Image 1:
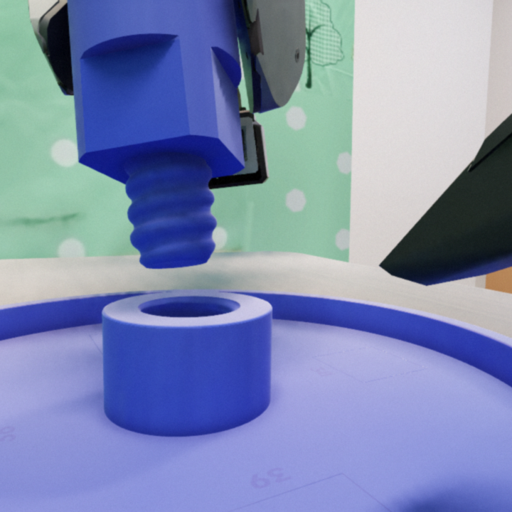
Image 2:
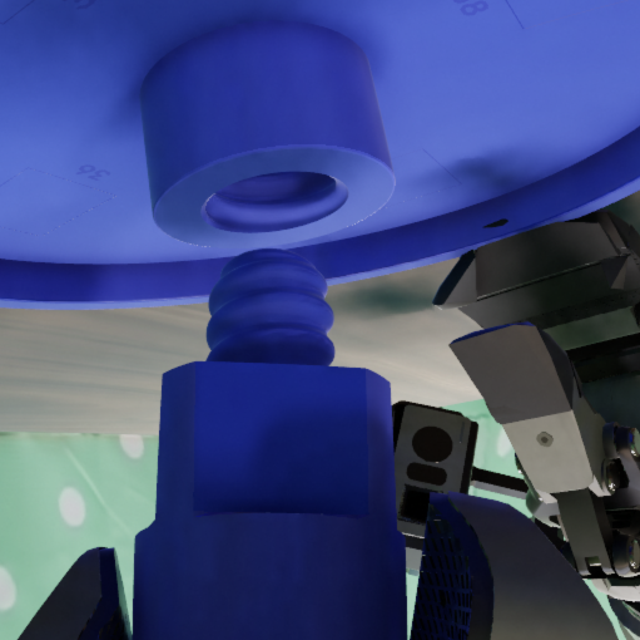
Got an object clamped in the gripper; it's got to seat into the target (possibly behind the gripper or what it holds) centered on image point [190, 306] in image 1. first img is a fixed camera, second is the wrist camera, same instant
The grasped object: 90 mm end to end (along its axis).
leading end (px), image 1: [176, 264]
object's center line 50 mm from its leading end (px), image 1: [159, 77]
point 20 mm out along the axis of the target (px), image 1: [190, 230]
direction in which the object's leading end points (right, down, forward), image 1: [0.11, 0.99, -0.10]
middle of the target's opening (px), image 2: [276, 204]
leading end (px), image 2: [269, 271]
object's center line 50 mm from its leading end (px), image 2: [269, 547]
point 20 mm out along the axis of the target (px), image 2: [292, 309]
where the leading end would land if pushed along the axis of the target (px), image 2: [261, 214]
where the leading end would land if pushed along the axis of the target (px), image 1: [176, 308]

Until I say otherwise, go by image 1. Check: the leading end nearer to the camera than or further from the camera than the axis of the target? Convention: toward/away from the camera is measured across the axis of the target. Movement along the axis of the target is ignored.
nearer

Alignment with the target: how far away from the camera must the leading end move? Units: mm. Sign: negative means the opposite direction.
2.9

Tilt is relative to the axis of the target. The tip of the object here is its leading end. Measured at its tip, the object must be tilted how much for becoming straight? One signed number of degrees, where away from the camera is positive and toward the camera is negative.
+13°

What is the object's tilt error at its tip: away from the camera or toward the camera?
The tip is off by 13° toward the camera.

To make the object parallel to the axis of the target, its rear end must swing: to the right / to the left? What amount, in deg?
right, 5 degrees

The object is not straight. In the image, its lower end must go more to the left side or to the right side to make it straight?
left

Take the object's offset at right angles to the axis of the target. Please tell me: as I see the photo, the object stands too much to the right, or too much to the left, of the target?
Too much to the left

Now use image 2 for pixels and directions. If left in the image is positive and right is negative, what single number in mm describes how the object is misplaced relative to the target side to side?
+3.0 mm

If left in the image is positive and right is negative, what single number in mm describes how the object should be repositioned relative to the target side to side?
-3.0 mm
